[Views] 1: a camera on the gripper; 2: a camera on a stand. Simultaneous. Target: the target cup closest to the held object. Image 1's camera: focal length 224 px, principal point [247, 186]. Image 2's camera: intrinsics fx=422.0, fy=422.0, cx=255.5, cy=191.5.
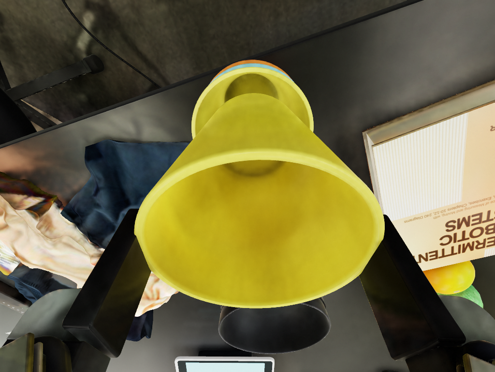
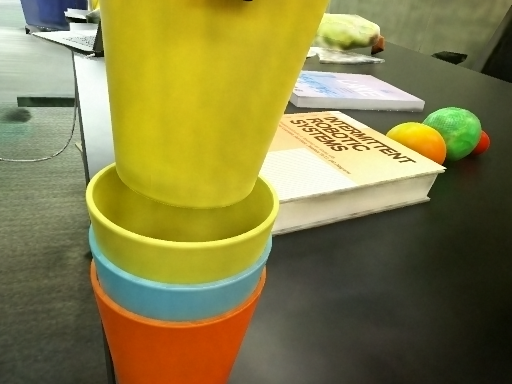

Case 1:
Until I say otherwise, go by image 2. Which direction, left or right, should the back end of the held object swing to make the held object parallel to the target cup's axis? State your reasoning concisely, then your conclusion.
Leading end at [186, 175]
50 mm back along its center line: [205, 51]
If it were straight, that would be at [195, 50]
The difference has a component of 10.1 px right
At about 2.83 px/mm, that's 10.1 / 2.83 = 3.6 mm
Its back end leans asin(3.6 / 50) = 4° that way, so its leading end points left
=> Left
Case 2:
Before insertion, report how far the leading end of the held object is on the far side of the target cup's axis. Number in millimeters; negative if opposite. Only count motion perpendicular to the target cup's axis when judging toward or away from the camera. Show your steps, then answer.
Image 2: leading end at [186, 175], target cup at [186, 189]
Image 1: leading end at [253, 138], target cup at [252, 135]
Let g be the gap along the axis, d the offset away from image 2's camera, and s the offset to the right in image 2
s ≈ -0.4 mm
In image 2 it looks 6.0 mm out along the axis: 0.87 g + 0.48 d = 6.0
In image 1 it looks 0.5 mm across the axis (right is positive): 1.0 d = 0.5
Solving: g = 6.6 mm, d = 0.5 mm
=> +0.5
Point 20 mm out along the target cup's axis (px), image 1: [252, 148]
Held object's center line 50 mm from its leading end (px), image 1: [254, 190]
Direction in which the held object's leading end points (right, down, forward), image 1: [0.00, -0.62, 0.78]
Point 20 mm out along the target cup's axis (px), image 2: [189, 145]
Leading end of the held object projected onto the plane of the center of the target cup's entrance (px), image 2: [185, 189]
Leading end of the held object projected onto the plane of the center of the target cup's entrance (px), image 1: [252, 134]
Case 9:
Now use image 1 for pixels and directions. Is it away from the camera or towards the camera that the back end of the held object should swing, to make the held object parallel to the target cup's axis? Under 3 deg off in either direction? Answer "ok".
Towards
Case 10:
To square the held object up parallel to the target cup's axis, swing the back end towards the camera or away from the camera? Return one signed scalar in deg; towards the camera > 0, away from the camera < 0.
+4
